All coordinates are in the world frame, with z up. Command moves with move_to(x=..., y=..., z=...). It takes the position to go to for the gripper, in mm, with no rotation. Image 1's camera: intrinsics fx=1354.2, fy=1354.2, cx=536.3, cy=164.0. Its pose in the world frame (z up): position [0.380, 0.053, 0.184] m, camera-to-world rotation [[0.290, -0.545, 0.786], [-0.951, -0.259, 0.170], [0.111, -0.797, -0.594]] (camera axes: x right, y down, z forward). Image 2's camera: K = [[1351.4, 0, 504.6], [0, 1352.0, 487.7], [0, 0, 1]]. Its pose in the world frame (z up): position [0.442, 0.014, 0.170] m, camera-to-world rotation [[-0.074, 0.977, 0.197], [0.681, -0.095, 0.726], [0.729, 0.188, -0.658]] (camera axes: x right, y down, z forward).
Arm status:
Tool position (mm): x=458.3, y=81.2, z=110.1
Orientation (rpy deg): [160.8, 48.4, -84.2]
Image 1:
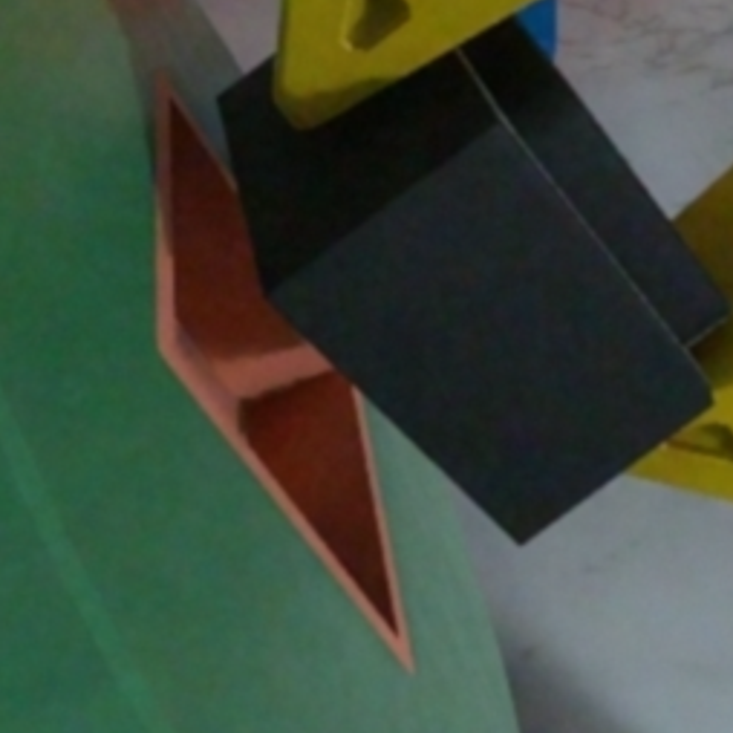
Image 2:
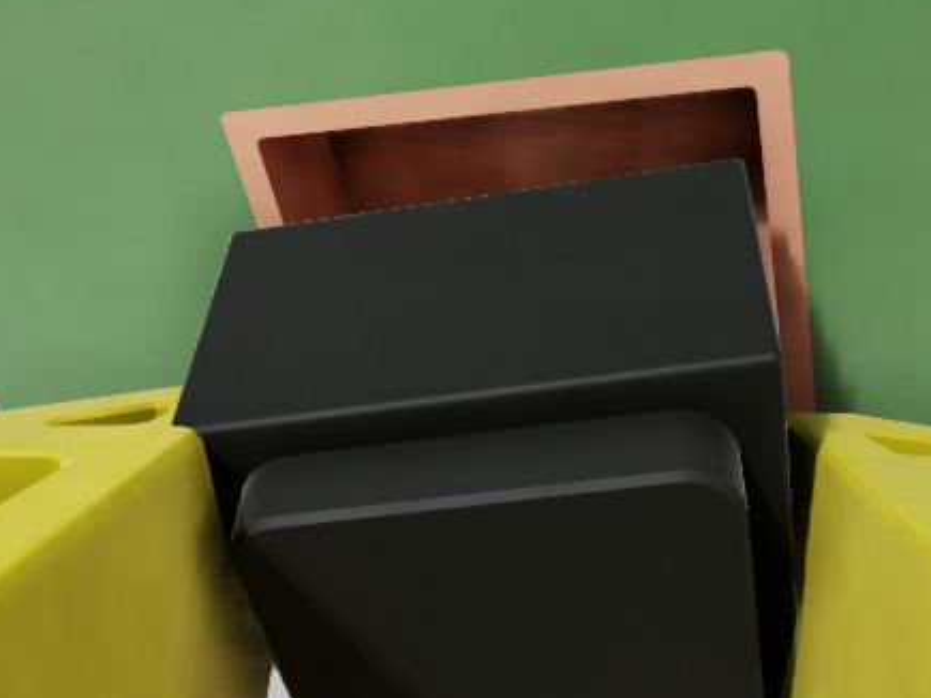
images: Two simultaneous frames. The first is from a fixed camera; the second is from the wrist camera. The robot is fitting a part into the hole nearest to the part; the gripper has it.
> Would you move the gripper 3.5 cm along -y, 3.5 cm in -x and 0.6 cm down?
move_to(x=423.3, y=46.2, z=104.1)

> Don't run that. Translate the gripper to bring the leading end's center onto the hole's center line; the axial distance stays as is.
move_to(x=458.3, y=81.0, z=109.7)
